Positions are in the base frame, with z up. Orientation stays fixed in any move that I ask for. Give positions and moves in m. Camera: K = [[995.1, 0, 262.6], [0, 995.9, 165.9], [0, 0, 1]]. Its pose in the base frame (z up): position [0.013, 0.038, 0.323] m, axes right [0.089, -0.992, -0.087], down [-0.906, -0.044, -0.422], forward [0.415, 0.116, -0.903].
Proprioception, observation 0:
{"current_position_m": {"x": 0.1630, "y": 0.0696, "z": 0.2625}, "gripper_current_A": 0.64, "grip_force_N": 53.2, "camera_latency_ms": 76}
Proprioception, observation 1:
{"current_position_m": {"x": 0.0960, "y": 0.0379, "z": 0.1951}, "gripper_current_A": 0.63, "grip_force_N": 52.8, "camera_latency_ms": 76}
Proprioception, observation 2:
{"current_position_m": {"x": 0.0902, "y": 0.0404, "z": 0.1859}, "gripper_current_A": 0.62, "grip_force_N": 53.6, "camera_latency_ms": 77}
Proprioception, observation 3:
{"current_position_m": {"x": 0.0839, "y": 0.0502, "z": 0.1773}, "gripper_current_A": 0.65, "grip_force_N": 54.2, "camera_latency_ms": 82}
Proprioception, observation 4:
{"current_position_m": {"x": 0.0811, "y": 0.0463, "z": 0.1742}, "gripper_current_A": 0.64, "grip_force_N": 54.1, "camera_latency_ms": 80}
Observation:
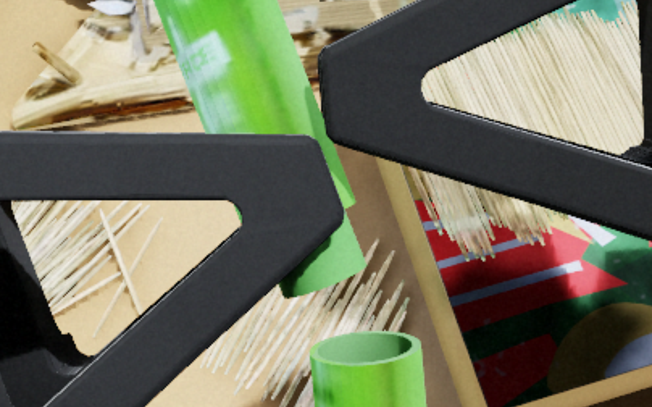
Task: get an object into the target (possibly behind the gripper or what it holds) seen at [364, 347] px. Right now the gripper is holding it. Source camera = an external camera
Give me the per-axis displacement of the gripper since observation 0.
{"x": -0.0819, "y": -0.0233, "z": -0.0883}
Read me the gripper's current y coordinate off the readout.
0.0463
